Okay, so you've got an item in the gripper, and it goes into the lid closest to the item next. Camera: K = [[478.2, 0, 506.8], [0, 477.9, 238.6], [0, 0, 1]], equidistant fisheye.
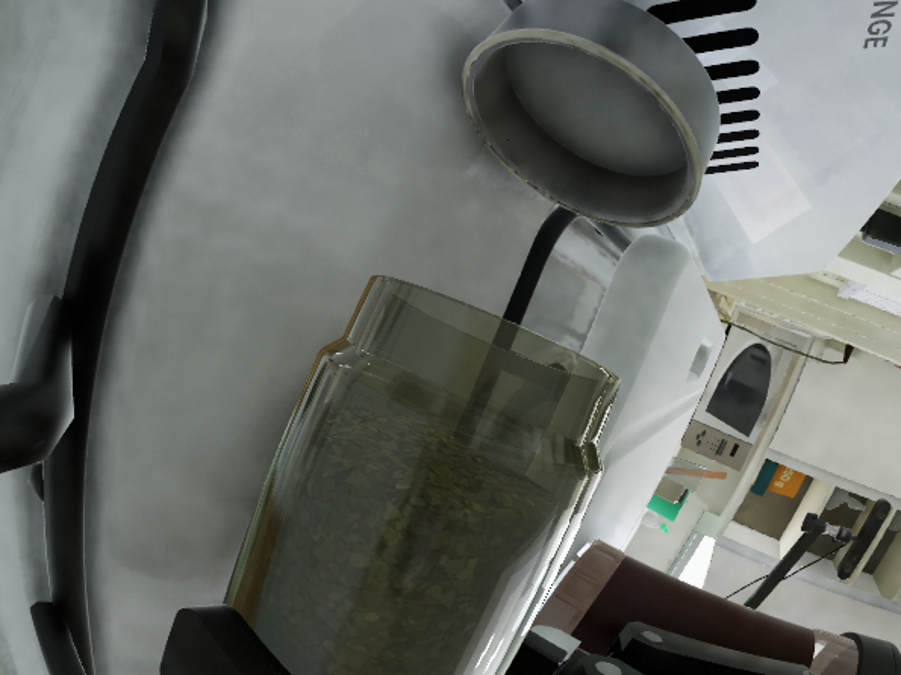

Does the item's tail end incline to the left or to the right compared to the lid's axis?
right

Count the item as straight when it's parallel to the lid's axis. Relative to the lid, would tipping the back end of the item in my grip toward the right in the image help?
No

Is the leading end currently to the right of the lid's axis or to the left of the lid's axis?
right

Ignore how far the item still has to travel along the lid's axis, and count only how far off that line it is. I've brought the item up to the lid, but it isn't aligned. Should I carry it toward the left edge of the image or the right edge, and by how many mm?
The left edge, 5.5 mm

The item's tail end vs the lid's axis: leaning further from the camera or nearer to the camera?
further

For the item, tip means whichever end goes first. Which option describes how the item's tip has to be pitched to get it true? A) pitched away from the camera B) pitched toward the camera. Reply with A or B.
A

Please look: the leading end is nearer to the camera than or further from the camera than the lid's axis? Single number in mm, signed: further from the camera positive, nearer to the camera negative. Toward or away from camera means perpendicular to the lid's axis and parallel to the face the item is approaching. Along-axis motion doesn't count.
3.0

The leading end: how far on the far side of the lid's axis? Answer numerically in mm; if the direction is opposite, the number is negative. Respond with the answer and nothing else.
3.0
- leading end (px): [494, 333]
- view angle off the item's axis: 84.4°
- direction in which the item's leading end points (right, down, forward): [0.38, -0.88, 0.29]
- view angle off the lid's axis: 56.0°
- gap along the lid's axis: 33.7 mm
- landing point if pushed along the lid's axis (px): [595, 167]
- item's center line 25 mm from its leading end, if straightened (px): [405, 474]
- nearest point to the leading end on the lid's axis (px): [464, 310]
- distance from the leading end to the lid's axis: 6.3 mm
